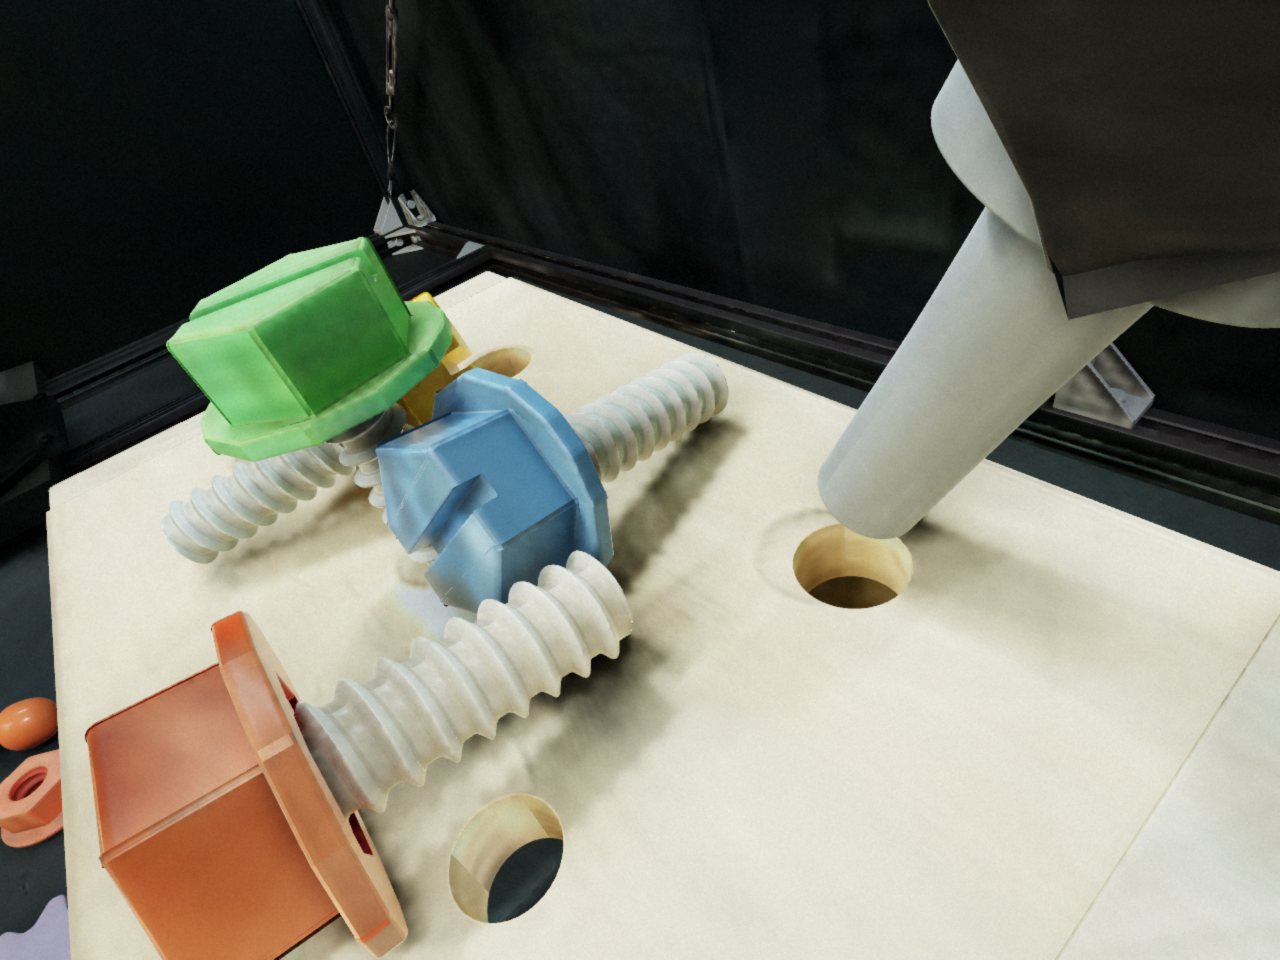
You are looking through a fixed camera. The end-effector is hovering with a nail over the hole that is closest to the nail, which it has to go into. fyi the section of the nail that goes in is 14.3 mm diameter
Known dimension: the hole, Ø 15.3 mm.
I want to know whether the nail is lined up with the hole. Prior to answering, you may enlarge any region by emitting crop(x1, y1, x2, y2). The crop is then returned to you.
crop(490, 100, 1130, 740)
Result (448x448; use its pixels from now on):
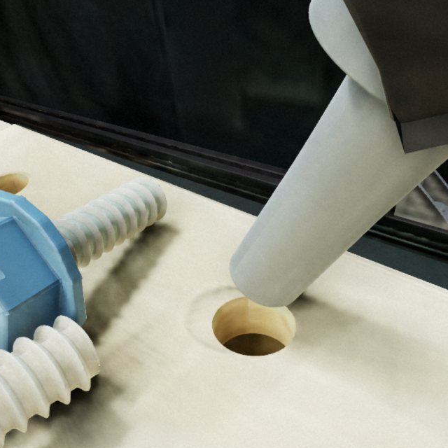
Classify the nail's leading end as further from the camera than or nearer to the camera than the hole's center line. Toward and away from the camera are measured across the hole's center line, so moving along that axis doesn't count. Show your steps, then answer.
Leading end at [263, 276], hole at [252, 323]
Gap along the axis ≈ 7.0 mm
Pushed straight in, it lands at [263, 301]
Its miss has a component of 22.2 px further from the camera
Scale that way ≈ 3.74 px/mm
Offset = 22.2 / 3.74 = 5.9 mm
Answer: Further
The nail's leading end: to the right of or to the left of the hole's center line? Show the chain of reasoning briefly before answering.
Leading end at [263, 276], hole at [252, 323]
Gap along the axis ≈ 7.0 mm
Pushed straight in, it lands at [263, 301]
Its miss has a component of 11.1 px to the right
Scale that way ≈ 5.36 px/mm
Offset = 11.1 / 5.36 = 2.1 mm
Answer: Right
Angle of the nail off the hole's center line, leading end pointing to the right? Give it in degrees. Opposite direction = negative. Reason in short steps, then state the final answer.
Leading end at [263, 276]
30 mm back along its center line: [361, 159]
If it were straight, that would be at [262, 130]
The difference has a component of 97.0 px to the right
At about 7.49 px/mm, that's 97.0 / 7.49 = 13.0 mm
Its top leans asin(13.0 / 30) = 26° that way, so its leading end points to the left
Answer: -26
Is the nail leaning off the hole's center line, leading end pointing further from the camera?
Yes
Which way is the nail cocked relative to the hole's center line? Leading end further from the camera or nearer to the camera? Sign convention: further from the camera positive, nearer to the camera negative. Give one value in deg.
11
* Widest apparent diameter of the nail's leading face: 77 px
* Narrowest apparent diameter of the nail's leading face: 54 px
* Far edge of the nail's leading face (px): [265, 248]
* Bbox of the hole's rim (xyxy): [212, 295, 295, 355]
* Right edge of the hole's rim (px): [296, 324]
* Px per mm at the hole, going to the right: 5.5
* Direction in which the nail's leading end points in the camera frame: [-0.19, 0.56, 0.81]
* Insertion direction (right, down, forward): [0.21, 0.75, 0.63]
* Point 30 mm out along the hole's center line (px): [249, 191]
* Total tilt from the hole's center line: 28 deg
